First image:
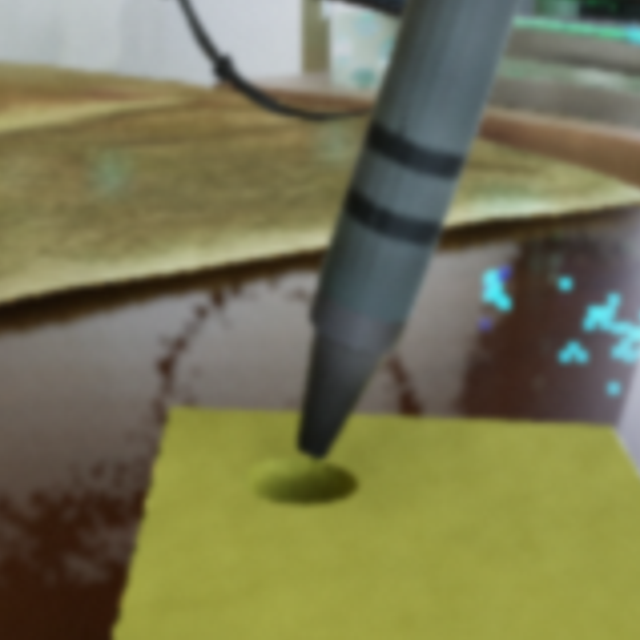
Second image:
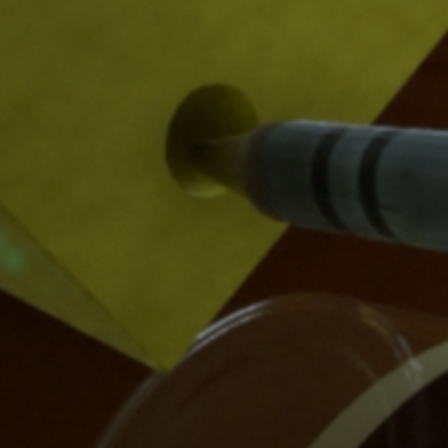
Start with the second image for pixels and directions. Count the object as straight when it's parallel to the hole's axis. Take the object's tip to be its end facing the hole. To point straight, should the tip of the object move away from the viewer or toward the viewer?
toward

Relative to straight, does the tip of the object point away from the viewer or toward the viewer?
away

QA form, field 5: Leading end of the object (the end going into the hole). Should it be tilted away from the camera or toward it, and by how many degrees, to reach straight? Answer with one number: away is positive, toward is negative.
-13°

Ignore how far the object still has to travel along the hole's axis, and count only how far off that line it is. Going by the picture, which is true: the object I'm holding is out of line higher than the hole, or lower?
lower

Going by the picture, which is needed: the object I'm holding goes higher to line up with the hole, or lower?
higher

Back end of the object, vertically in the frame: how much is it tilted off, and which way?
8°, up

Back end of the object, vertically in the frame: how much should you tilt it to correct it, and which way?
8°, down

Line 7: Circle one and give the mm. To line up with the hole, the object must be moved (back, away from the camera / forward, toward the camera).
Back, away from the camera, 2 mm

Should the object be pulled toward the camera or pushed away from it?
pushed

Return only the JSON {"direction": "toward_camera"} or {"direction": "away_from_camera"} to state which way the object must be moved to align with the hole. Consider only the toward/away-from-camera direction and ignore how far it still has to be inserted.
{"direction": "away_from_camera"}
